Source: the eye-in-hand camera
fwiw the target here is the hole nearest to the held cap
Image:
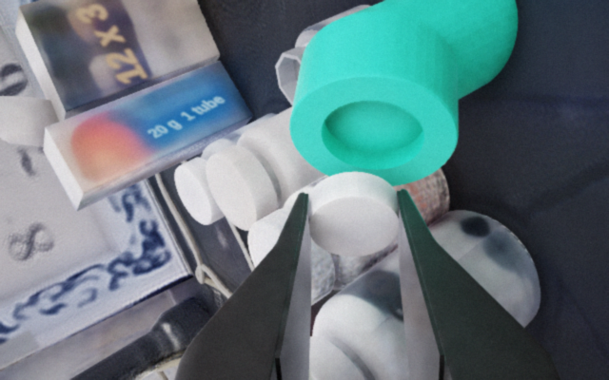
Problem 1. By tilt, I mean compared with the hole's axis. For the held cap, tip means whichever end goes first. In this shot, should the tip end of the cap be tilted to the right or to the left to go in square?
It should be tilted to the right.

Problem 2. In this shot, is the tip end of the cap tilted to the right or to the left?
It's tilted to the left.

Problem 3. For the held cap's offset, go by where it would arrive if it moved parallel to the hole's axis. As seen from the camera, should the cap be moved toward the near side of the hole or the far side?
near

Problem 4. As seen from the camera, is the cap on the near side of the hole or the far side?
far

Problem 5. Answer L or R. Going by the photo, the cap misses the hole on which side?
L

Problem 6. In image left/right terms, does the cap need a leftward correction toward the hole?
No

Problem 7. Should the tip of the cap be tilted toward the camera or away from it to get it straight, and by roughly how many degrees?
Toward the camera, 8°

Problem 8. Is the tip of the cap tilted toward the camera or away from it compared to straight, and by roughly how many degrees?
Away from the camera, 8°

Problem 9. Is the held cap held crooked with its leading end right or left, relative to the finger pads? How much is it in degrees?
0 degrees

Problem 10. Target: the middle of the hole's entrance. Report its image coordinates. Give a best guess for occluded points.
(372, 137)

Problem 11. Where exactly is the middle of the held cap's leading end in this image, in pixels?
(352, 200)

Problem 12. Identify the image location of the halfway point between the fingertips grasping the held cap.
(356, 208)

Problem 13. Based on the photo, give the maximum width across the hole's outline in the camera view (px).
103 px

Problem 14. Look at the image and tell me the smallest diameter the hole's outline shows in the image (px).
68 px

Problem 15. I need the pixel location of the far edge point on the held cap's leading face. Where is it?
(350, 230)

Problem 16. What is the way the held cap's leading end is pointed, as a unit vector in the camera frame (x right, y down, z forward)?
[0.01, -0.72, 0.70]

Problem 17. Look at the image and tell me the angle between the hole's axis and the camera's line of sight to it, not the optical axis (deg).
49 degrees

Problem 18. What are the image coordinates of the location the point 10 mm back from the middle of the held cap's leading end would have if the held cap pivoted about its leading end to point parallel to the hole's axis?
(349, 228)

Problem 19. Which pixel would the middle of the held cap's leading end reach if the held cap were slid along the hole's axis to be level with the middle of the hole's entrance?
(355, 170)

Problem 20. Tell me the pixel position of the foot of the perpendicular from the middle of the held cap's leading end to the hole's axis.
(369, 167)

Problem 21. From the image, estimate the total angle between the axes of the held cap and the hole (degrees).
10 degrees
